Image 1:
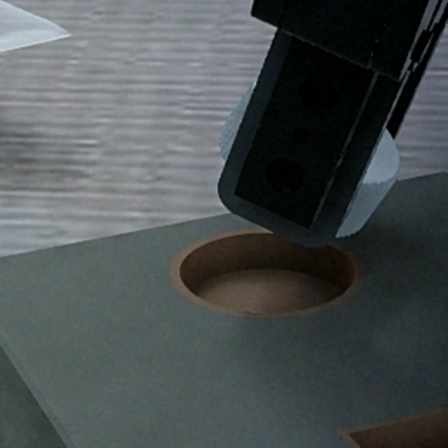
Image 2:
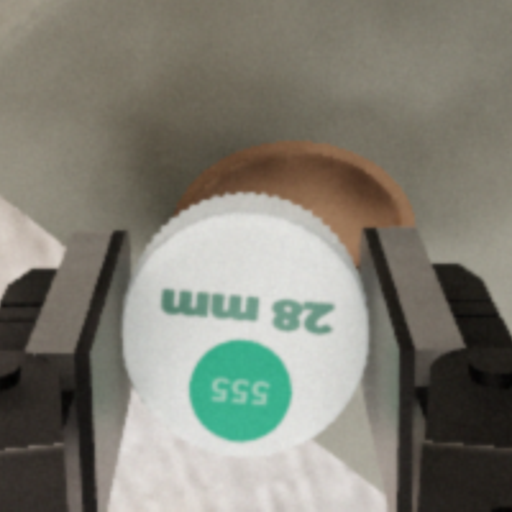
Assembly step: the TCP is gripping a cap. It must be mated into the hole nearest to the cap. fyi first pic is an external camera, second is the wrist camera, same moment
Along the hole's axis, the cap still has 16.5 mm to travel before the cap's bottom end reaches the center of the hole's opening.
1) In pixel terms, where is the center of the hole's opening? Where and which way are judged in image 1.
(266, 271)
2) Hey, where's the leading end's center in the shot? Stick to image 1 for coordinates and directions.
(292, 175)
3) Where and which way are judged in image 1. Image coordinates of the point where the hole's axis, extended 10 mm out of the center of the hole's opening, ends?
(267, 221)
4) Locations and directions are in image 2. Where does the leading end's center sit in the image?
(245, 309)
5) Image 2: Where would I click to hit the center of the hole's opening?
(292, 240)
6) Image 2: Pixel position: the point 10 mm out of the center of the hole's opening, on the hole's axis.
(295, 289)
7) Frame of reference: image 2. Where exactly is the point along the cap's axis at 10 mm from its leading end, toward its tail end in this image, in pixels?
(245, 326)
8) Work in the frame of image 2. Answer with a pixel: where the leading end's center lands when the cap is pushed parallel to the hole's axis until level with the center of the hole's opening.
(245, 227)
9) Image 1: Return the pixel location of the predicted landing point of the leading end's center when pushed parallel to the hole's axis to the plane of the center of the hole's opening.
(290, 257)
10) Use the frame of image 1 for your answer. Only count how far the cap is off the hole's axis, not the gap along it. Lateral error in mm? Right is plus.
4 mm
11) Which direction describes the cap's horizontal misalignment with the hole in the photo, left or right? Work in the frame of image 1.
Right
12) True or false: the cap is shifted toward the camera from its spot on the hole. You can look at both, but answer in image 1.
False
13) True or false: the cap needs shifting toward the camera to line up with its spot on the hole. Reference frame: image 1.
True
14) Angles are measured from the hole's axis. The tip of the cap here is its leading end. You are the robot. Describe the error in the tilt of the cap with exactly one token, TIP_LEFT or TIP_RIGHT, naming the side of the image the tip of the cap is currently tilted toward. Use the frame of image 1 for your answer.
TIP_LEFT
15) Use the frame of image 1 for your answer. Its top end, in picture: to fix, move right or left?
left
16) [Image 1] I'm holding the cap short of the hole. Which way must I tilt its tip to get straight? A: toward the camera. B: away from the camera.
A
